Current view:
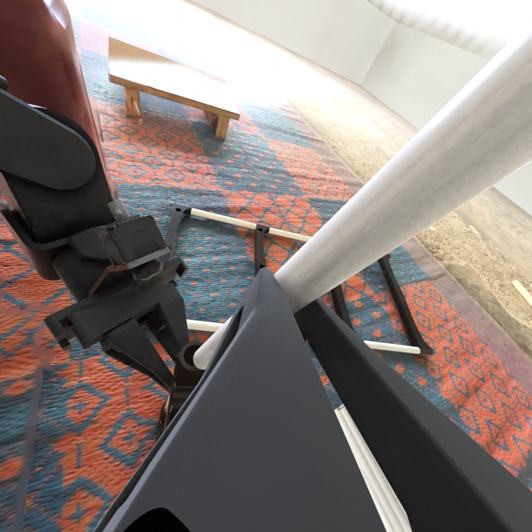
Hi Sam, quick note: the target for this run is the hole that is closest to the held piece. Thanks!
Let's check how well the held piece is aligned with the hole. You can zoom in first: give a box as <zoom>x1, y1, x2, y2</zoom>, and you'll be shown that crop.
<zoom>150, 310, 250, 410</zoom>
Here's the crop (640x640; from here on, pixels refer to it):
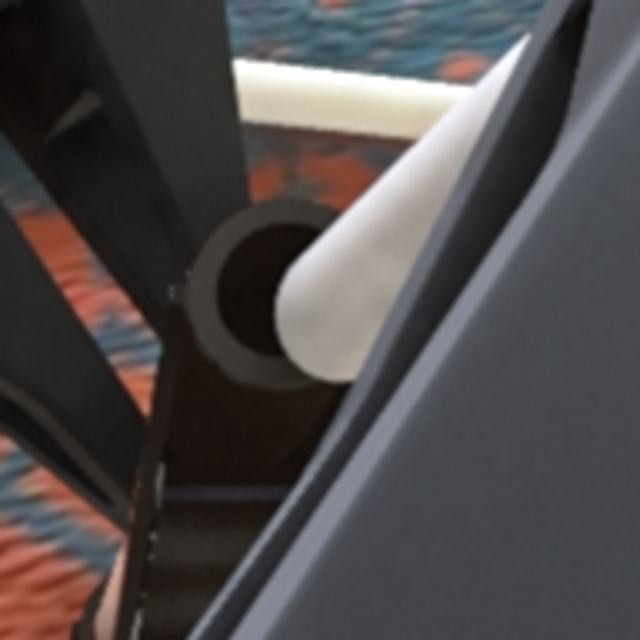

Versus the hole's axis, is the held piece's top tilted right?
Yes

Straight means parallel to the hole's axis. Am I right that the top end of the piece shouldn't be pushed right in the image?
Yes

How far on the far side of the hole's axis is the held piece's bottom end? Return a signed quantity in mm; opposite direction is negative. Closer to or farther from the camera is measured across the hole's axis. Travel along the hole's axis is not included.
-0.6

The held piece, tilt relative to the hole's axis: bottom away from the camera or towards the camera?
Away

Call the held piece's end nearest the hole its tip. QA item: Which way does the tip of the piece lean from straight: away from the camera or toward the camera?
The tip leans 5.0° away from the camera.

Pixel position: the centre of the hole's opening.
(285, 288)

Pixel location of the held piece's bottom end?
(344, 309)

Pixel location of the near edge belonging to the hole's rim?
(252, 352)

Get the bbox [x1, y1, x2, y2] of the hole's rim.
[216, 222, 352, 357]

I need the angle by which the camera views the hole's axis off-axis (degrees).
20.0°

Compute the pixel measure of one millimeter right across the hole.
9.9

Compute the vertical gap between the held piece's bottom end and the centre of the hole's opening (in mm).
2.9 mm

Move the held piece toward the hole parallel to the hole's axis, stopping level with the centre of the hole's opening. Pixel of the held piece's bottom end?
(339, 318)

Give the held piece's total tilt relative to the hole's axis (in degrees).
8.5°
